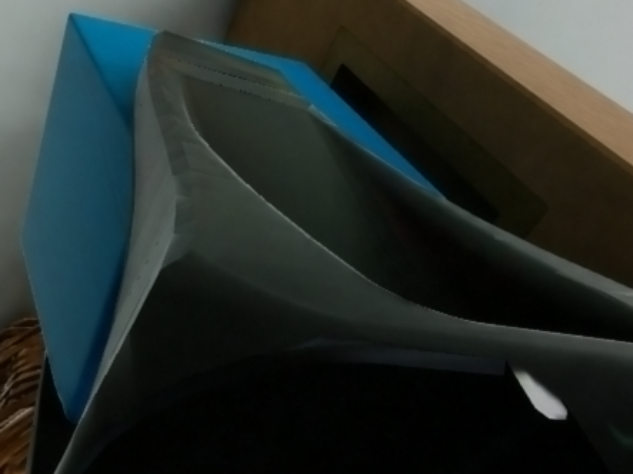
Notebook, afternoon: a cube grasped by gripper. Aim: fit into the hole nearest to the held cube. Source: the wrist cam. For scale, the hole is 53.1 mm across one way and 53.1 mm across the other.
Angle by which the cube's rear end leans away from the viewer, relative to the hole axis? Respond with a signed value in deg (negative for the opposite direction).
1.3
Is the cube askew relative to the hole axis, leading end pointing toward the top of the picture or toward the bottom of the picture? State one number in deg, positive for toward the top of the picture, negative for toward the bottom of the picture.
-0.8
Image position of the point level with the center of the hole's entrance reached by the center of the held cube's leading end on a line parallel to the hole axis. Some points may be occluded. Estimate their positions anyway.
(360, 233)
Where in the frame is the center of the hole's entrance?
(345, 233)
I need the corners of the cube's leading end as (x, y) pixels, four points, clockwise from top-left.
(304, 61), (451, 201), (314, 409), (222, 249)
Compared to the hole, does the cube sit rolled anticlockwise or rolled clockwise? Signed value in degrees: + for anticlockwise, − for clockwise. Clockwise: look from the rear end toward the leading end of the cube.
2.3
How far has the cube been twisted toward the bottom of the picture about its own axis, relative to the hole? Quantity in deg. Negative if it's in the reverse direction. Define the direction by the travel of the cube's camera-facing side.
-2.3
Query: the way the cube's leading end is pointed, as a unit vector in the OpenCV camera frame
[0.88, 0.04, 0.47]
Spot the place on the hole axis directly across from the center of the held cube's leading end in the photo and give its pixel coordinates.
(294, 230)
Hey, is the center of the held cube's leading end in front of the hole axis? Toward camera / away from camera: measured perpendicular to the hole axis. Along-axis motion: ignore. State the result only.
Yes
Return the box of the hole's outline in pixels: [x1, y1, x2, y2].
[249, 62, 500, 409]
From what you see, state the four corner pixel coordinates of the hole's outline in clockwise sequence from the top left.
(341, 62), (500, 213), (349, 409), (249, 245)
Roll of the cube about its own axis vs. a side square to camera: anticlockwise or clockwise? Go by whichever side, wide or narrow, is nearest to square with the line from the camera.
Clockwise
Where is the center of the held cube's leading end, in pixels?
(309, 230)
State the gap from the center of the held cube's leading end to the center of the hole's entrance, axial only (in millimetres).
14 mm
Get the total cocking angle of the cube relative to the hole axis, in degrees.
1.5°
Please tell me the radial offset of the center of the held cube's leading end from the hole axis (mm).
5 mm
